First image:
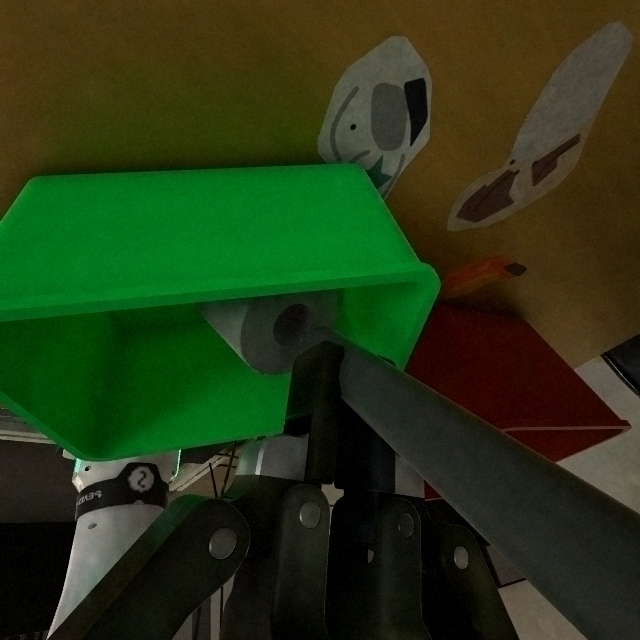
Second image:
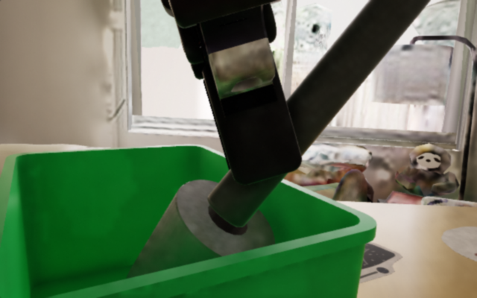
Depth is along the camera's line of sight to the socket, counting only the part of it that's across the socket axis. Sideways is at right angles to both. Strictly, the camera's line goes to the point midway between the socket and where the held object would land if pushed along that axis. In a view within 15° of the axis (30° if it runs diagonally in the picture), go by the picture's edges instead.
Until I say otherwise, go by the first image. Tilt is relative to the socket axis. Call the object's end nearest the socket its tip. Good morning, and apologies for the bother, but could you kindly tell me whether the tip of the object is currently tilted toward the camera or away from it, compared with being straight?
Away
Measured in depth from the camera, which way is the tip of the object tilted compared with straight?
Away from the camera
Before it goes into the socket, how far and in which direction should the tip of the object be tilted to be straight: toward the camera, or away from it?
22° toward the camera
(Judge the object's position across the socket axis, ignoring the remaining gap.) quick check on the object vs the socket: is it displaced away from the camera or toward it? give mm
away from the camera, 10 mm
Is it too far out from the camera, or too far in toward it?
Too far out from the camera, 10 mm.
